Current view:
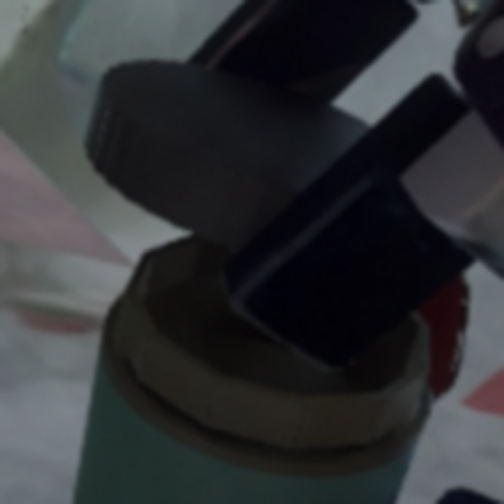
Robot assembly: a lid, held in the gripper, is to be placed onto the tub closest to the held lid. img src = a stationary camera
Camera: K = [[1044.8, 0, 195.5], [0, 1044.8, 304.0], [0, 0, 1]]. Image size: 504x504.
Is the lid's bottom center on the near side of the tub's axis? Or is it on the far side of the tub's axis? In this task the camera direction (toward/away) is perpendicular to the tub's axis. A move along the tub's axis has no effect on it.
Far side
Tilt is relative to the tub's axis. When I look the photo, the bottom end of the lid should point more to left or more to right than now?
right
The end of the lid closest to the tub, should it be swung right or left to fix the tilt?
It should be swung right.
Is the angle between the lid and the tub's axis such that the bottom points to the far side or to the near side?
Near side
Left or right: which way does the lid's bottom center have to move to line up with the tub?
Right
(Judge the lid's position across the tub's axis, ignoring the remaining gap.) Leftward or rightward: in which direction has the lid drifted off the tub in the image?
Leftward
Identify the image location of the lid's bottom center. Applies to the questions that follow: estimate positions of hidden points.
x=244, y=185
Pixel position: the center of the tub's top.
x=280, y=307
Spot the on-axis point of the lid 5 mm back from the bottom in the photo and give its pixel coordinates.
x=255, y=154
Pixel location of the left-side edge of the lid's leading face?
x=88, y=133
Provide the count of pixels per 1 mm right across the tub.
7.4
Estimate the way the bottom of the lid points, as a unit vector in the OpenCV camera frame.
[-0.28, 0.85, 0.45]
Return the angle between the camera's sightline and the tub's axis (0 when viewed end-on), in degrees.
60°
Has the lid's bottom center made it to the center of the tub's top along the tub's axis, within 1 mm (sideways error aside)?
No
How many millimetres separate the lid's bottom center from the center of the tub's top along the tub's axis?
7.9 mm
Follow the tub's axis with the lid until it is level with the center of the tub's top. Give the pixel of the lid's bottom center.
x=233, y=232
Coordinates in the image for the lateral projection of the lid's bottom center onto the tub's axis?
x=293, y=256
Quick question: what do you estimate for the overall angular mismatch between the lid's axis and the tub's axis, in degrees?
7°
